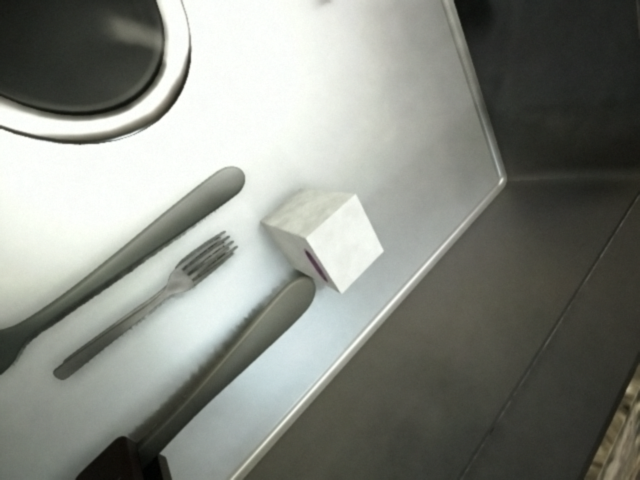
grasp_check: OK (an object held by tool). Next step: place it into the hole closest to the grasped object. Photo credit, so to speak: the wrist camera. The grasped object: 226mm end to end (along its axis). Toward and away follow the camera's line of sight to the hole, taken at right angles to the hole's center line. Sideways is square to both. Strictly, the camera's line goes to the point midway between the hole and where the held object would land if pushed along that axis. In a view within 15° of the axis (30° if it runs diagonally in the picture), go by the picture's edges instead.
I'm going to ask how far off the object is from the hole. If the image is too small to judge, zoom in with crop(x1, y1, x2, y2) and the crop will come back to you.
crop(220, 210, 420, 410)
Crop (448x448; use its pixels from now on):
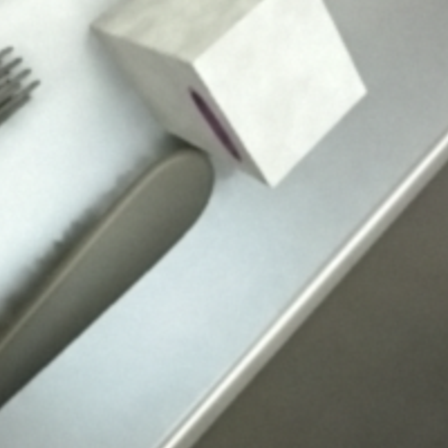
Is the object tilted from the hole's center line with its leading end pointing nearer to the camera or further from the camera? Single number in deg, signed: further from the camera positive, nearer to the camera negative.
-1
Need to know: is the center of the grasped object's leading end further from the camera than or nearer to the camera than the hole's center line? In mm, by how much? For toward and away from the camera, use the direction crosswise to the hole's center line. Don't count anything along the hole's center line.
0 mm
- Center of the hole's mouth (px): [215, 125]
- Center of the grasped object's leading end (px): [208, 158]
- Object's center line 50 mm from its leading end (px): [39, 326]
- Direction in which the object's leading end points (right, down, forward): [0.69, -0.65, 0.31]
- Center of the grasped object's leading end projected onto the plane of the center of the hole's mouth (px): [228, 139]
